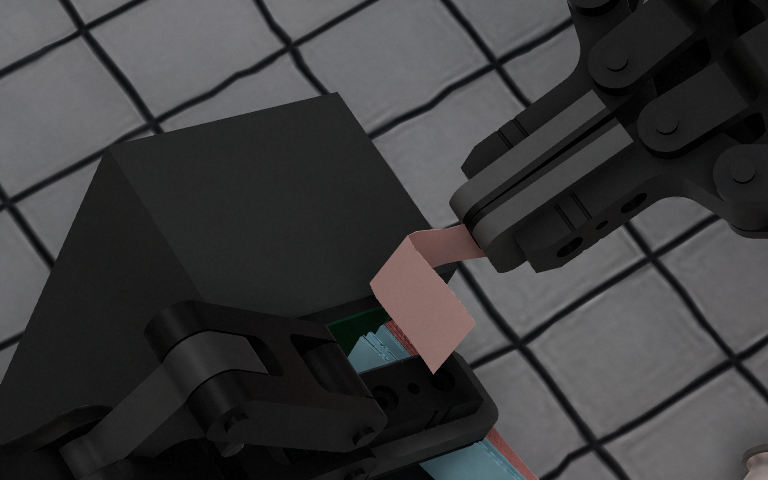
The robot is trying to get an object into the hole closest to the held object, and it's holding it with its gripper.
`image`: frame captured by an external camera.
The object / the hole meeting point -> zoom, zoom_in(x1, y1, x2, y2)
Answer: zoom_in(220, 120, 580, 480)
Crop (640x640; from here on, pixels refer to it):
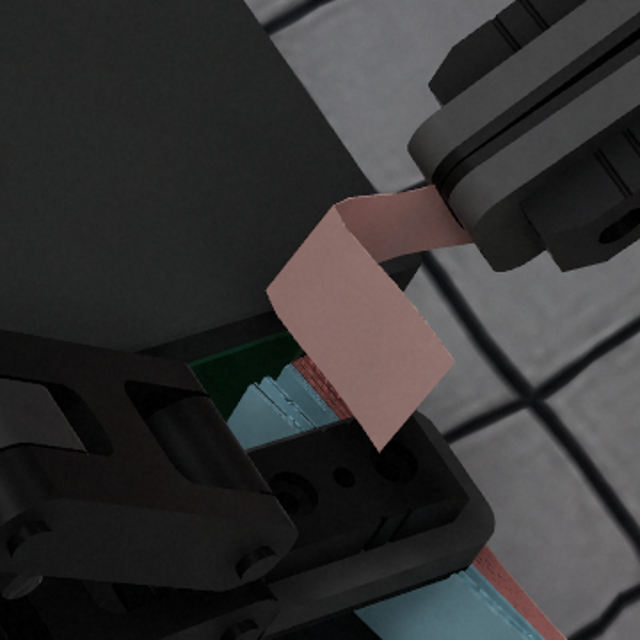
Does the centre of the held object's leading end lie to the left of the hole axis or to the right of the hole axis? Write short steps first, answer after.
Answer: Leading end at (266, 399), hole at (214, 402)
Gap along the axis ≈ 3.1 mm
Pushed straight in, it lands at (253, 380)
Its miss has a component of 45.3 px right
Scale that way ≈ 7.8 px/mm
Offset = 45.3 / 7.8 = 5.8 mm
Final answer: right
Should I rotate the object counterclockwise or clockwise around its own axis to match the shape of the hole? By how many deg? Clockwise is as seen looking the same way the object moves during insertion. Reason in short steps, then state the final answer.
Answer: Across its leading end, its midline runs from (226, 423) to (305, 375)
Matched to the hole, that would run from (226, 423) to (305, 375)
So it's rolled about 0°
Final answer: 0°
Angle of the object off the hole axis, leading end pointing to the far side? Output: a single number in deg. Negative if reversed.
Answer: -7
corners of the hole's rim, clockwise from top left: (182, 367), (313, 326), (244, 436), (115, 478)
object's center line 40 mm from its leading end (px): (475, 626)
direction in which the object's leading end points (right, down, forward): [-0.66, -0.70, 0.27]
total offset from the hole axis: 5.9 mm
